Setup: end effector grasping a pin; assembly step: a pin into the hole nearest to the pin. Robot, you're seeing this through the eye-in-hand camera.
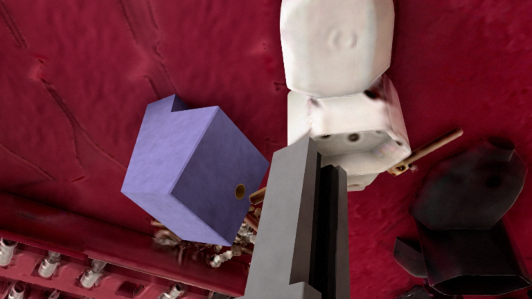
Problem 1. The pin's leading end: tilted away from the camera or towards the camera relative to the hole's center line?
towards
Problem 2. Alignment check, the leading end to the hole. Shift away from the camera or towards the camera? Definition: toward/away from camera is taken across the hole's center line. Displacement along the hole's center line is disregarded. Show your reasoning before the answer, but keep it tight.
Leading end at [251, 200], hole at [240, 191]
Gap along the axis ≈ 6.9 mm
Pushed straight in, it lands at [235, 199]
Its miss has a component of 4.4 px towards the camera
Scale that way ≈ 2.14 px/mm
Offset = 4.4 / 2.14 = 2.1 mm
So: away
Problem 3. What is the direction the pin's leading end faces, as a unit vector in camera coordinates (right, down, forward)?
[-0.82, 0.42, 0.38]
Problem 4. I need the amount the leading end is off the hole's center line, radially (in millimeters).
3.4 mm
